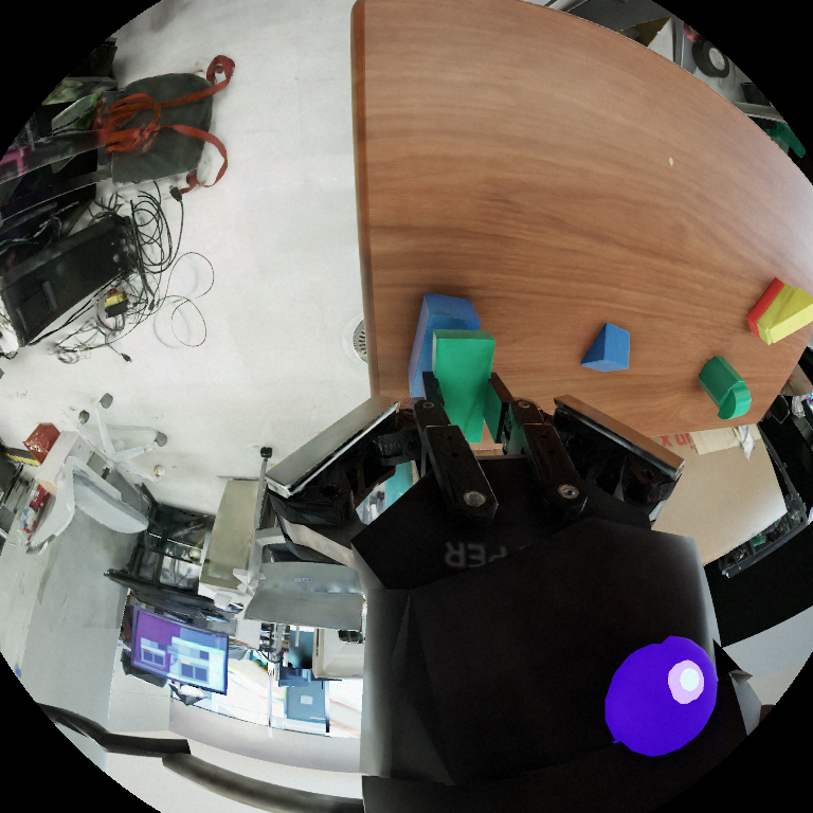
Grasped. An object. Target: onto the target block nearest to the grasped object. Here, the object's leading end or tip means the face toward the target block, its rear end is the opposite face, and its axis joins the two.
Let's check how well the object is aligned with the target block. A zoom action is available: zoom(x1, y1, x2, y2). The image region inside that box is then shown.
zoom(370, 270, 540, 440)
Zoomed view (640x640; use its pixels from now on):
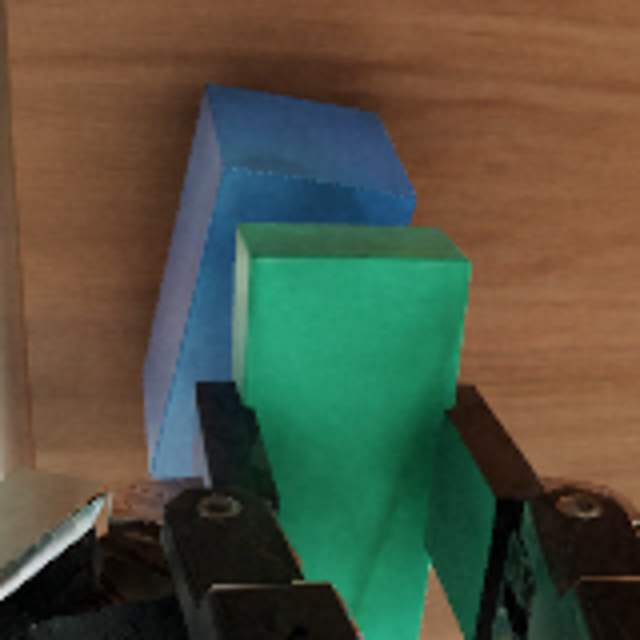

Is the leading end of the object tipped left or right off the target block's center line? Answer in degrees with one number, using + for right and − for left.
-3

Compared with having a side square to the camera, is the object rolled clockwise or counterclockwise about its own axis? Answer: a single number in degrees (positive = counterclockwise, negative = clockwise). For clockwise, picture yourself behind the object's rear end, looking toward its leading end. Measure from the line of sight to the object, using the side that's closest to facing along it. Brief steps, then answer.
Across its leading end, its midline runs from [228, 423] to [420, 423]
Square to the camera, that would run from [233, 456] to [417, 390]
So it's rolled about 22° clockwise
=> -22

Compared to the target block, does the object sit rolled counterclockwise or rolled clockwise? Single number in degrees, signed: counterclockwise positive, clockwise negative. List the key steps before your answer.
Across its leading end, its midline runs from [228, 423] to [420, 423]
Matched to the target block, that would run from [229, 409] to [417, 437]
So it's rolled about 9° counterclockwise
=> 9

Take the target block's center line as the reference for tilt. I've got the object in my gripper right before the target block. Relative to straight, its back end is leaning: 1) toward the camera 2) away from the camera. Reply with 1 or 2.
1

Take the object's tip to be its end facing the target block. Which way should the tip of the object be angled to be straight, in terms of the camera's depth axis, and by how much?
Toward the camera, 13°
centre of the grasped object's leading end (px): [325, 423]
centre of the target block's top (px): [274, 347]
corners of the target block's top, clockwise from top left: [223, 164], [421, 197], [315, 497], [146, 479]
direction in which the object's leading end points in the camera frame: [-0.03, -0.51, 0.86]
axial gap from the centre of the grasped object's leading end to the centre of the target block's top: 18.9 mm
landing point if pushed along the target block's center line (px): [306, 346]
